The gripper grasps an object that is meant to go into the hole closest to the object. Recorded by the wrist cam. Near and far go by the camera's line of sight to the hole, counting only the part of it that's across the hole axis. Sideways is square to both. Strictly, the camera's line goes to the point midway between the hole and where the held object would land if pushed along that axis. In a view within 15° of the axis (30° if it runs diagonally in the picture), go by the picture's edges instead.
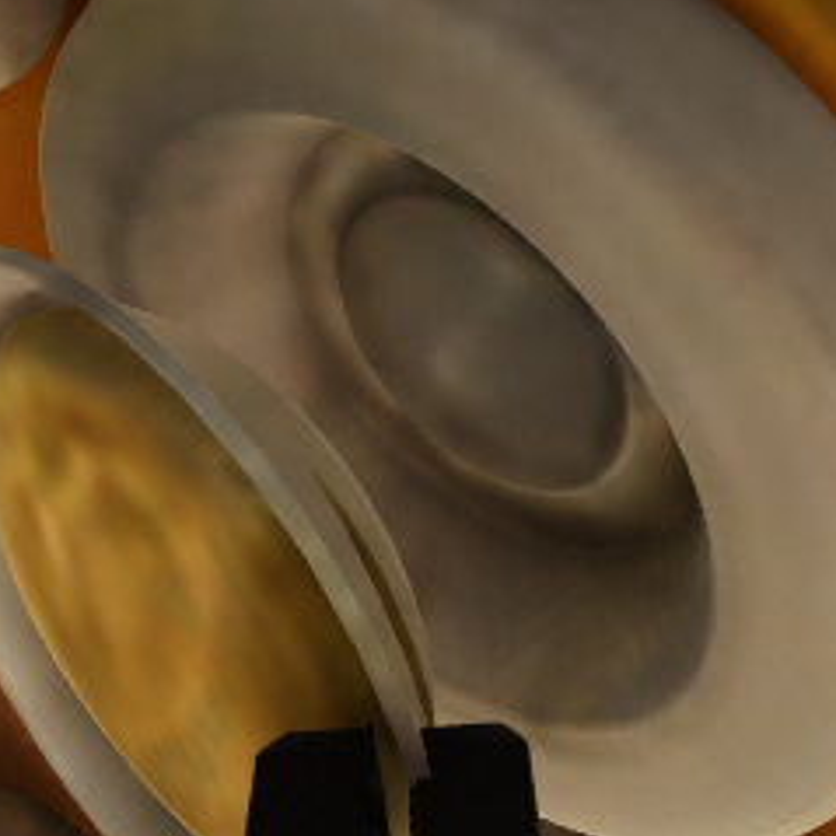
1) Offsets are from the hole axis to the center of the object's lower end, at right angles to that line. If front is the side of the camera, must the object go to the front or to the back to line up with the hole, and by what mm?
To the front, 6.2 mm.
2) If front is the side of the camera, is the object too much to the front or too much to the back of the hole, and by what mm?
Too much to the back, 6.2 mm.
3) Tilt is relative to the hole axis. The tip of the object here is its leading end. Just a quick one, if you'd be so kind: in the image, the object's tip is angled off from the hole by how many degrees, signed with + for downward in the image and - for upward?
+5°
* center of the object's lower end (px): (247, 545)
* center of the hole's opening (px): (389, 434)
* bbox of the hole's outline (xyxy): [145, 115, 713, 729]
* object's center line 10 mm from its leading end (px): (166, 606)
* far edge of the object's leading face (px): (169, 618)
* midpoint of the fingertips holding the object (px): (402, 727)
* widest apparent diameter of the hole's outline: 739 px
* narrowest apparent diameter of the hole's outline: 391 px
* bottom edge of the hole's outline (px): (640, 722)
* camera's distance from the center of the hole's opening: 14.8 cm
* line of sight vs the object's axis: 63°
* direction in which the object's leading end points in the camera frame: [0.69, -0.35, 0.63]
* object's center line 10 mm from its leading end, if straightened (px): (171, 615)
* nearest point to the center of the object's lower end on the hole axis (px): (279, 536)
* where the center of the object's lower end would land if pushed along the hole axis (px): (356, 446)
